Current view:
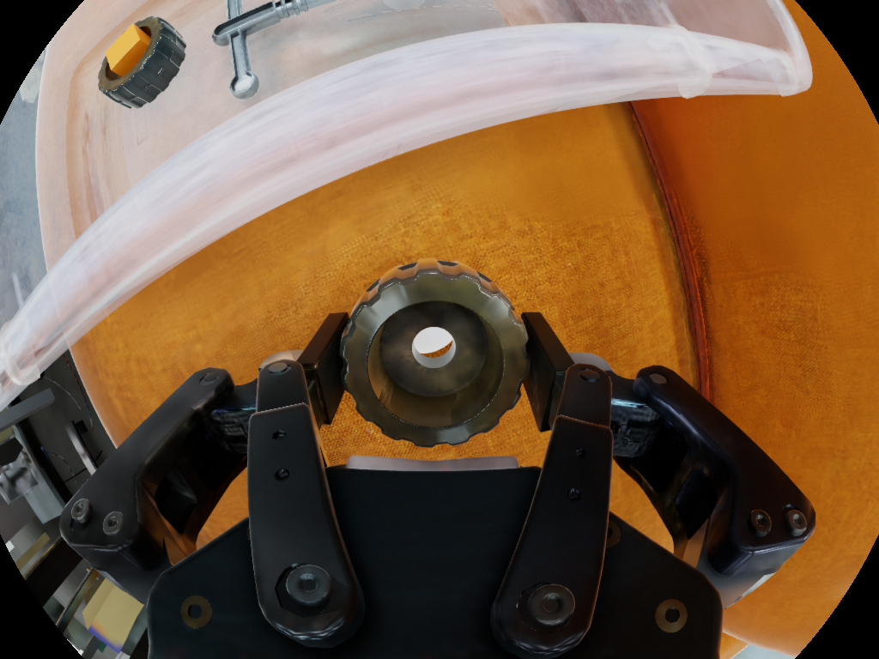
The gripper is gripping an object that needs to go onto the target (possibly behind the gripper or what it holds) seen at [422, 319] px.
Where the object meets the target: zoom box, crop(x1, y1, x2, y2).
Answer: crop(300, 240, 550, 490)
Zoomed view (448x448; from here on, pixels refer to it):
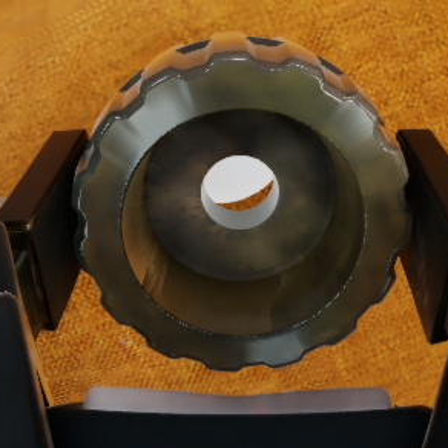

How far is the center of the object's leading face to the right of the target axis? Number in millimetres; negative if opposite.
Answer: 3.8

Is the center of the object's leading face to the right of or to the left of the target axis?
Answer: right

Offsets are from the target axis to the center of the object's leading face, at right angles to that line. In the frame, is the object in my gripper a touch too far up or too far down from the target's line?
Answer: down

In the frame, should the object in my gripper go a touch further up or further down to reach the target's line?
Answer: up

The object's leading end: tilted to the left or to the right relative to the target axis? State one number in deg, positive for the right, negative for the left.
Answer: 1

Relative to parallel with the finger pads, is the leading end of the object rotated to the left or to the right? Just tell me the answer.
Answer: left

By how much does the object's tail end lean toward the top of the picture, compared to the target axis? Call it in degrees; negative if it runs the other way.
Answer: -3

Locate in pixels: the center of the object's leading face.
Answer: (238, 175)

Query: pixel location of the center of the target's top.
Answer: (220, 141)

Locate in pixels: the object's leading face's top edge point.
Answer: (238, 30)

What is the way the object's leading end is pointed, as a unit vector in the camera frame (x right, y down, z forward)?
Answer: [-0.05, -0.26, 0.96]

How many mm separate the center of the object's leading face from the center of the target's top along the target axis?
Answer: Unclear when looking along the axis: about 0 to 13 mm. A side view would help.

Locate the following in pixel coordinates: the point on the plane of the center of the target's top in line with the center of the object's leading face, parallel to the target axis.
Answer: (237, 173)

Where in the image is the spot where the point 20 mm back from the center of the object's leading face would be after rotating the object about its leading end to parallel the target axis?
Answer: (243, 201)

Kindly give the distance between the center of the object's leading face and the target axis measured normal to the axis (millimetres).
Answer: 8.0
